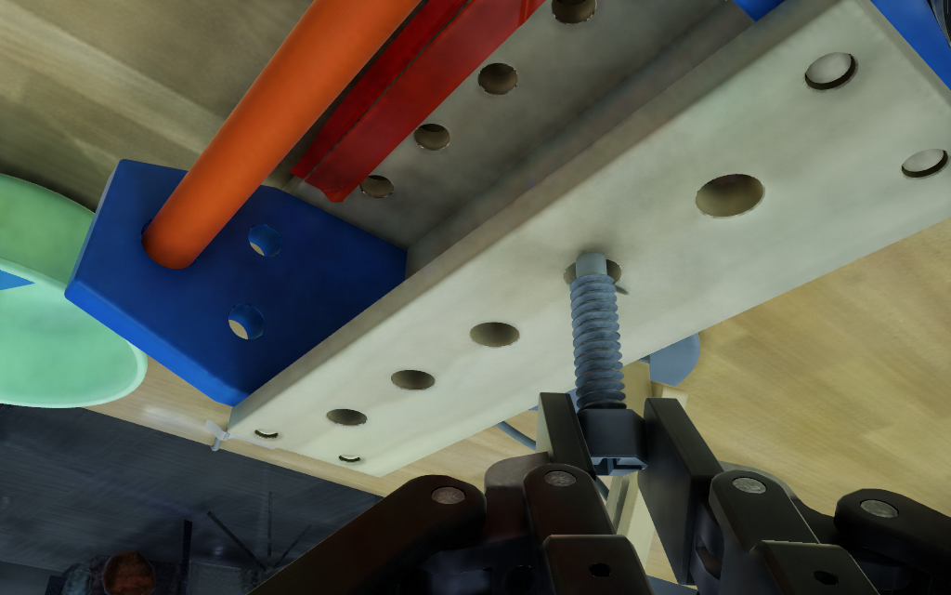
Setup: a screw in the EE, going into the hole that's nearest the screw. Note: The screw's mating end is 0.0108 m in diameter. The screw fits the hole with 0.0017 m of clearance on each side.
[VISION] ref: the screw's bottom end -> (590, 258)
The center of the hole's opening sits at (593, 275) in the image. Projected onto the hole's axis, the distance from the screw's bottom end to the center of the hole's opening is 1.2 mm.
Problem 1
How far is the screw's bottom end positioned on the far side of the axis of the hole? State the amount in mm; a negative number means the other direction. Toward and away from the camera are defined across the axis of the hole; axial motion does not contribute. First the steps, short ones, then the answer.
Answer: Leading end at (590, 258), hole at (593, 275)
Gap along the axis ≈ 1.2 mm
Pushed straight in, it lands at (590, 254)
Its miss has a component of 21.3 px closer to the camera
Scale that way ≈ 2.32 px/mm
Offset = 21.3 / 2.32 = 9.2 mm
Answer: -9.2

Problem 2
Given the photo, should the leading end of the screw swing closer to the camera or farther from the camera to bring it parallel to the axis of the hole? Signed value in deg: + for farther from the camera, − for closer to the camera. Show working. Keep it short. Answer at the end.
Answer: Leading end at (590, 258)
50 mm back along its center line: (605, 461)
If it were straight, that would be at (602, 451)
The difference has a component of 11.0 px farther from the camera
At about 1.77 px/mm, that's 11.0 / 1.77 = 6.2 mm
Its back end leans asin(6.2 / 50) = 7° that way, so its leading end points closer to the camera
Answer: 7

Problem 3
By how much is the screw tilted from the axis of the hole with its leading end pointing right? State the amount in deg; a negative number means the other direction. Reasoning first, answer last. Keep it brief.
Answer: Leading end at (590, 258)
50 mm back along its center line: (605, 461)
If it were straight, that would be at (602, 451)
The difference has a component of 2.0 px right
At about 4.77 px/mm, that's 2.0 / 4.77 = 0.4 mm
Its back end leans asin(0.4 / 50) = 0° that way
Answer: 0
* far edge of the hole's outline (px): (594, 290)
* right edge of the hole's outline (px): (621, 273)
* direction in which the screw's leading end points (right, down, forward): [0.00, -0.90, 0.44]
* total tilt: 7 degrees
